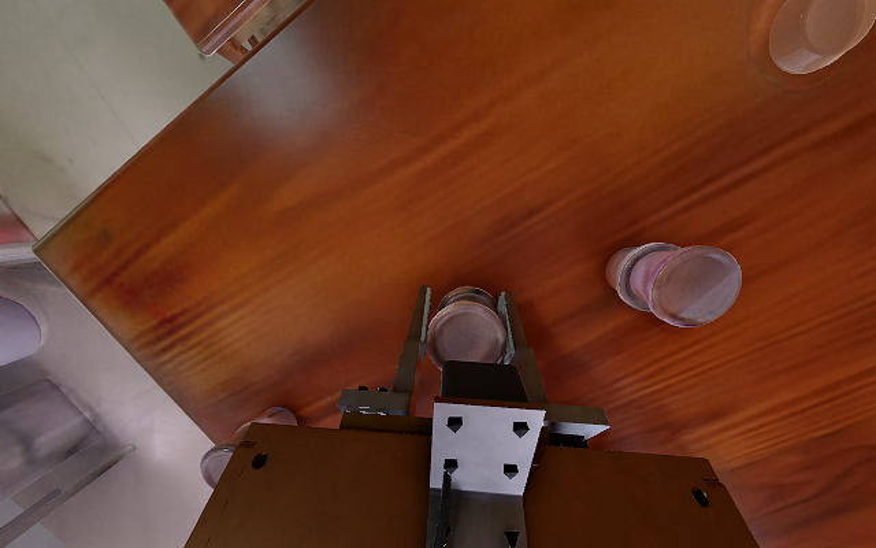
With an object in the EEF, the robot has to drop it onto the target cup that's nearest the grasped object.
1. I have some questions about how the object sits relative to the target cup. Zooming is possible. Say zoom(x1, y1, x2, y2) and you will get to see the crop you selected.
zoom(390, 210, 540, 360)
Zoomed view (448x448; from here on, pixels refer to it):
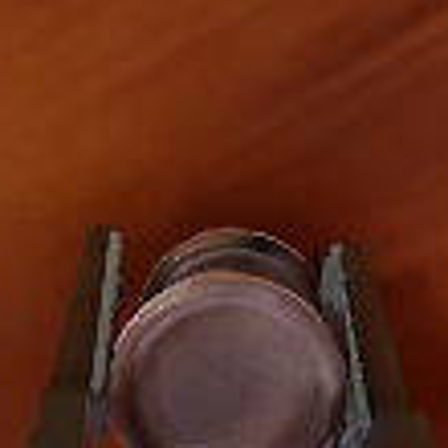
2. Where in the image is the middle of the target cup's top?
(233, 329)
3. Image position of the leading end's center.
(218, 340)
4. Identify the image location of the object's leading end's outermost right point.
(292, 331)
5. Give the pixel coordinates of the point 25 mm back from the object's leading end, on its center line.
(227, 395)
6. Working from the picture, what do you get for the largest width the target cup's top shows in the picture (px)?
196 px
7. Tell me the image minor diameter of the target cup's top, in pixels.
180 px
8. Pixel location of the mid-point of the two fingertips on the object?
(222, 260)
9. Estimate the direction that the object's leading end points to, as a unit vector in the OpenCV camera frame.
[0.04, -0.18, 0.98]
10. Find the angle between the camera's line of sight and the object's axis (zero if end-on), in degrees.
22°
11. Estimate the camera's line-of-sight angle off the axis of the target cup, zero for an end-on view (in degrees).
24°
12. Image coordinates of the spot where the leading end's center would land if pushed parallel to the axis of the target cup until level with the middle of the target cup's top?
(217, 329)
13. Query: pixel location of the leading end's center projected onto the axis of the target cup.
(235, 339)
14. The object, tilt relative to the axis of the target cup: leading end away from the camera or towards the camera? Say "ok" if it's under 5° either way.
ok
